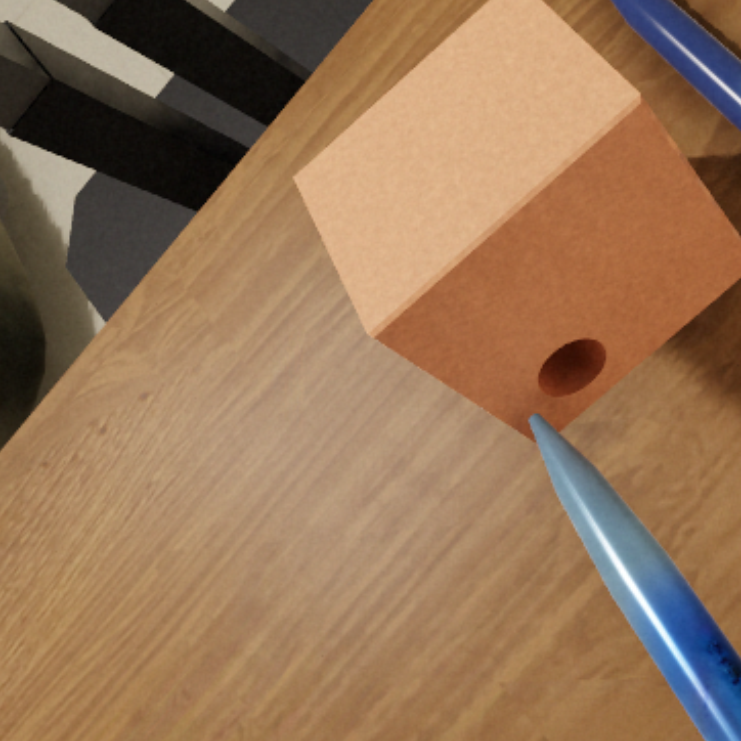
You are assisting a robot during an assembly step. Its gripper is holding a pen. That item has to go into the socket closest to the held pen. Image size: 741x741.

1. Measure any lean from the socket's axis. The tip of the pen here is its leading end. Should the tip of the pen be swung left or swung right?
It should be swung right.

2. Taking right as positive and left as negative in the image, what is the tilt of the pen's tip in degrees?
-2°

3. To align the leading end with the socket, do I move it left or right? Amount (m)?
0.0093 m right

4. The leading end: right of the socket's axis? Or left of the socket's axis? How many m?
0.0093 m left

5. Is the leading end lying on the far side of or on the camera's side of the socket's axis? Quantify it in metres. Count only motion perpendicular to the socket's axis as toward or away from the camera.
0.0018 m to the far side

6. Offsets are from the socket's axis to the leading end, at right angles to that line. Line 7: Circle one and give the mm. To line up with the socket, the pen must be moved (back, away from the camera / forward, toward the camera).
Forward, toward the camera, 1.8 mm

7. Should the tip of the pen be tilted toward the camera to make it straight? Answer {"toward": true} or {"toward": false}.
{"toward": false}

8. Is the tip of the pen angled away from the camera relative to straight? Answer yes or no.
no

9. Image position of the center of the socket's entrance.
[572, 368]

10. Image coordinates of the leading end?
[534, 417]

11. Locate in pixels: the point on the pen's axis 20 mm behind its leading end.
[602, 519]

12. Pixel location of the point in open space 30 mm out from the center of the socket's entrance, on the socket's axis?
[669, 512]

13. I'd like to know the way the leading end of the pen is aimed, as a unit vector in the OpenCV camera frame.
[-0.53, -0.66, 0.54]

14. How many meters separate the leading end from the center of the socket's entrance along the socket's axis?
0.0027 m

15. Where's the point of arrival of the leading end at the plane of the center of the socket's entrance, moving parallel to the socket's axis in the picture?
[527, 405]

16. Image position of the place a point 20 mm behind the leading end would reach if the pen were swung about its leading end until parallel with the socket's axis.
[592, 514]

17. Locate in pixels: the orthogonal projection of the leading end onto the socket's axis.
[580, 379]

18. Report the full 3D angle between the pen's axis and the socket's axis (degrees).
9
